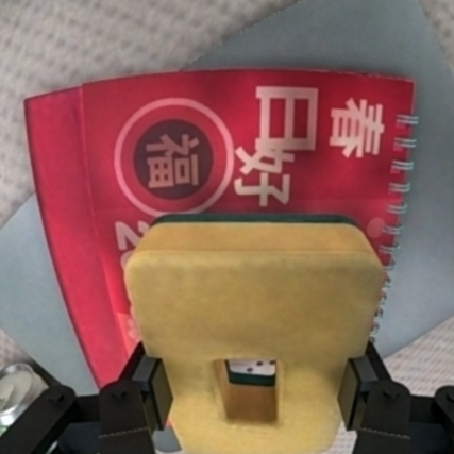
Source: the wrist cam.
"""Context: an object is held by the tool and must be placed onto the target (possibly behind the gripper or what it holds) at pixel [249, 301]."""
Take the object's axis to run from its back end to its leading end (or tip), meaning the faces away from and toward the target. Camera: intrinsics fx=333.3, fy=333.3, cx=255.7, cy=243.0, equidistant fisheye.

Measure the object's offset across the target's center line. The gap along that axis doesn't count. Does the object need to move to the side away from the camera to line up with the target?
Yes
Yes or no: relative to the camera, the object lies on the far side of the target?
No
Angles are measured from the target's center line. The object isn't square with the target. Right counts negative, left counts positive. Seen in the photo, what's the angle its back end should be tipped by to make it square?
-6°
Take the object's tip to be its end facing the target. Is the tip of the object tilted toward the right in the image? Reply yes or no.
yes
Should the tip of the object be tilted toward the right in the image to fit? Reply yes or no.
no
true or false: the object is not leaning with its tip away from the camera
true
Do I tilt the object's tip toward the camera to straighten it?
No.
